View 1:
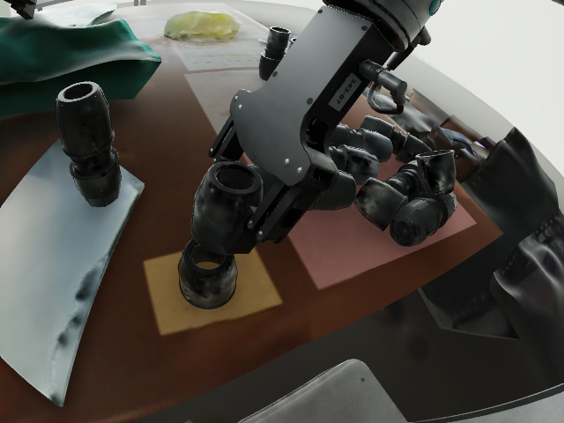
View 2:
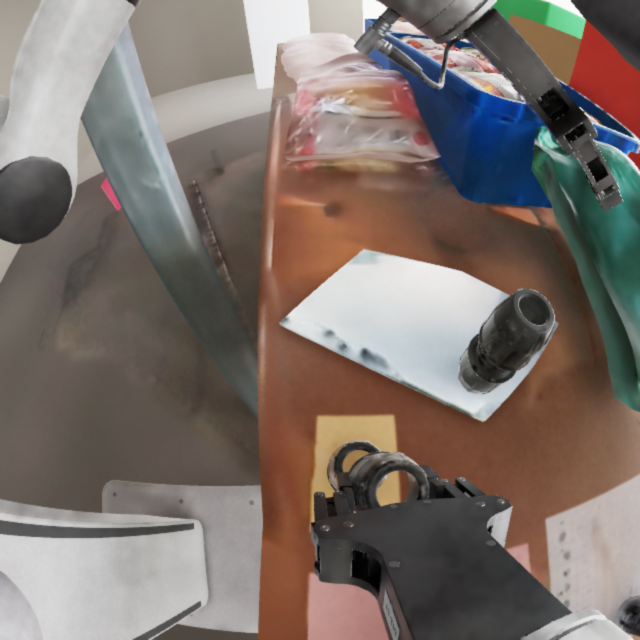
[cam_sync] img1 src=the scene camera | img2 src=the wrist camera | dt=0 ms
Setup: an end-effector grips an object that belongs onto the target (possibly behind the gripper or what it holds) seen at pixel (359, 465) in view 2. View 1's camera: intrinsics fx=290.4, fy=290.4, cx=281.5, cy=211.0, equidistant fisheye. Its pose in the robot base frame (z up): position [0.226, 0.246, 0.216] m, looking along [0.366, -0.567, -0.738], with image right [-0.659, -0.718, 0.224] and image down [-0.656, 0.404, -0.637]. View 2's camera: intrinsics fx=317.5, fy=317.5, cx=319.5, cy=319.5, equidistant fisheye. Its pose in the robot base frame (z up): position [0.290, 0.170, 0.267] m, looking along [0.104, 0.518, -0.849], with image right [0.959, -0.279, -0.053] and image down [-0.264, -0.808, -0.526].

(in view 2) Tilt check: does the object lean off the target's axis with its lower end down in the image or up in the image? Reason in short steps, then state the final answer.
Lower end at (380, 486)
30 mm back along its center line: (391, 489)
If it were straight, that would be at (387, 484)
The difference has a component of 5.9 px down in the image
At about 1.71 px/mm, that's 5.9 / 1.71 = 3.5 mm
Its upper end leans asin(3.5 / 30) = 7° that way, so its lower end points up in the image
Final answer: Up

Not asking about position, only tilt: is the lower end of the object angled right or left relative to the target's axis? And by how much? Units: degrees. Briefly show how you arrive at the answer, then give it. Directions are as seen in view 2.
Lower end at (380, 486)
30 mm back along its center line: (391, 489)
If it were straight, that would be at (387, 484)
The difference has a component of 4.2 px right
At about 1.76 px/mm, that's 4.2 / 1.76 = 2.4 mm
Its upper end leans asin(2.4 / 30) = 5° that way, so its lower end points left
Final answer: 5° left

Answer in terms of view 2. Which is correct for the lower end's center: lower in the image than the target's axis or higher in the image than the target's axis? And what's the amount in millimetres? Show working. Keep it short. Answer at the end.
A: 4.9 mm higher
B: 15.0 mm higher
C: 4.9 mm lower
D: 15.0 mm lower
Lower end at (380, 486), target at (359, 465)
Gap along the axis ≈ 6.3 mm
Pushed straight on, it lands at (379, 486)
Its miss has a component of 21.4 px down in the image
Scale that way ≈ 1.43 px/mm
Offset = 21.4 / 1.43 = 15.0 mm
Final answer: D
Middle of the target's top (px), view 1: (208, 253)
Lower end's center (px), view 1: (223, 228)
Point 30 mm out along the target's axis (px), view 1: (209, 227)
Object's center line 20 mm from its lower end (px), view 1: (228, 208)
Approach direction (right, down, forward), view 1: [-0.22, 0.64, 0.74]
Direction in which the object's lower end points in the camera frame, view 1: [-0.29, 0.71, 0.64]
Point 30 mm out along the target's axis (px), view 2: (362, 461)
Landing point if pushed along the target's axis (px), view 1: (222, 233)

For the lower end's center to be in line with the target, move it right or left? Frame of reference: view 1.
Left

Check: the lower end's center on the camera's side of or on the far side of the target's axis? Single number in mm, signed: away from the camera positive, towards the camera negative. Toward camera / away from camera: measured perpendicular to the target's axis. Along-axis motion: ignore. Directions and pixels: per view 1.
17.4

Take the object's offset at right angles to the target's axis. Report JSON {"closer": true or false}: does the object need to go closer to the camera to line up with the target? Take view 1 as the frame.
{"closer": true}
